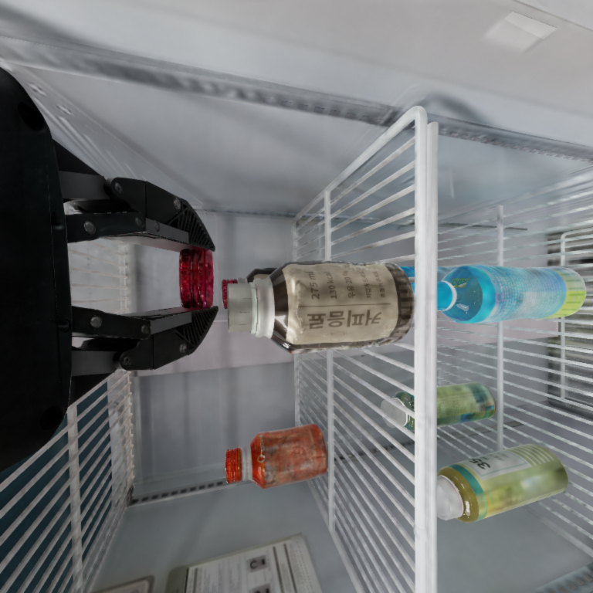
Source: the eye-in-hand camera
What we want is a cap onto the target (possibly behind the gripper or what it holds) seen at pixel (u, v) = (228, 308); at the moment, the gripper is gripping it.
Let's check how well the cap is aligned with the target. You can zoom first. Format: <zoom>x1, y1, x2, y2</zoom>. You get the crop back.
<zoom>120, 160, 310, 350</zoom>
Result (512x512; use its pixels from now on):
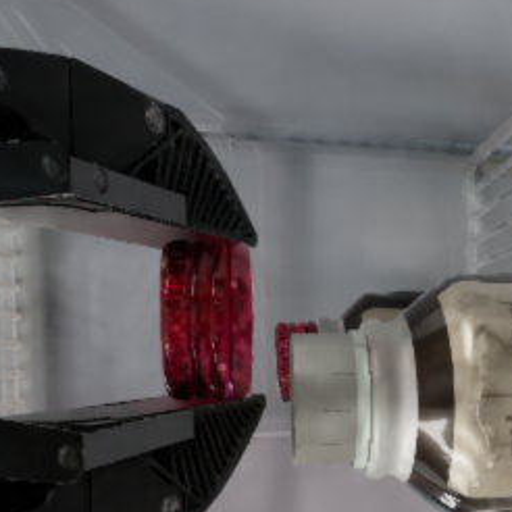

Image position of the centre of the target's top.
(292, 400)

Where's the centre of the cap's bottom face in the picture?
(250, 321)

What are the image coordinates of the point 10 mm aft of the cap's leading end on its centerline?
(206, 321)

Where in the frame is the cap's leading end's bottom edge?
(252, 399)

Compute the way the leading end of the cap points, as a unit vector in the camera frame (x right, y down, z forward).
[0.94, -0.02, 0.35]

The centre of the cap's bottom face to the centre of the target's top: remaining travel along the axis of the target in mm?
9.5 mm

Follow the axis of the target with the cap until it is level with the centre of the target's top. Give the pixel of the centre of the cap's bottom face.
(290, 321)

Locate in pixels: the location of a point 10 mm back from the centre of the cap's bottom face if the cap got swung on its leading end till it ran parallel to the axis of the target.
(207, 321)

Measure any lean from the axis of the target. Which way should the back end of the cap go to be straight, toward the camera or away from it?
Away from the camera, by 4°.

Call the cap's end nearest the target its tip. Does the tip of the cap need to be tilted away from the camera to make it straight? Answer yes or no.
no
